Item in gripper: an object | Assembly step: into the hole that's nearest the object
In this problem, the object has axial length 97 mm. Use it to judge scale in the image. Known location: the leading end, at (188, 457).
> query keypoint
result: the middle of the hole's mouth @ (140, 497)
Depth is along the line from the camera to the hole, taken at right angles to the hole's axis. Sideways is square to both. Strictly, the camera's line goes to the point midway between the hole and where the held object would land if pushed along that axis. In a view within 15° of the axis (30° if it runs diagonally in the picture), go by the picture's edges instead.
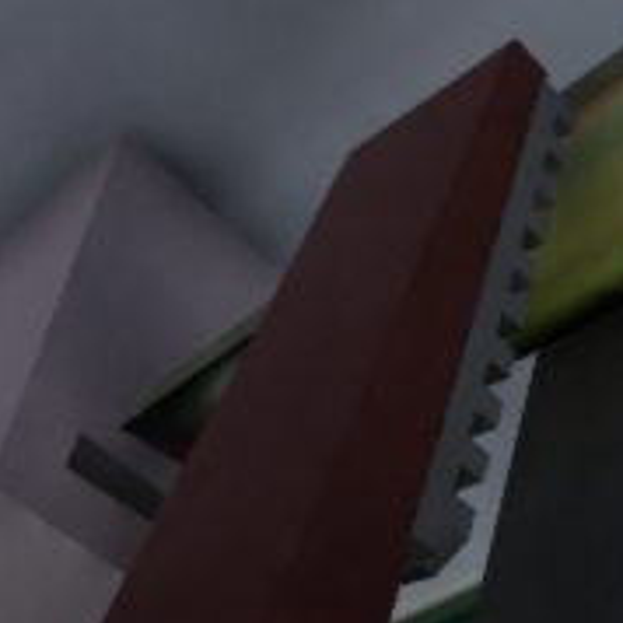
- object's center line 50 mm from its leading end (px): (547, 231)
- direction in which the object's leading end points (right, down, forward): [-0.68, 0.39, 0.62]
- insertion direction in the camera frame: [-0.73, 0.48, 0.48]
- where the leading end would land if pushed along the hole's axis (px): (138, 492)
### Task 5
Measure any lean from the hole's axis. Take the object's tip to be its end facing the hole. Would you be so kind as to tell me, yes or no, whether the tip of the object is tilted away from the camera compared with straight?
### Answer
Yes
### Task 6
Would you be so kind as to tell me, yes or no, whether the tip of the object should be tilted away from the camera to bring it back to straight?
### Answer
No
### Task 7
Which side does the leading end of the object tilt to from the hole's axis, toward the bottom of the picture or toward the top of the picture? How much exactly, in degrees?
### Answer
up, 2°
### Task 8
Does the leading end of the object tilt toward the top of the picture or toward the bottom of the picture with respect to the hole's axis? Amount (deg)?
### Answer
up, 2°
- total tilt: 10°
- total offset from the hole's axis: 1 mm
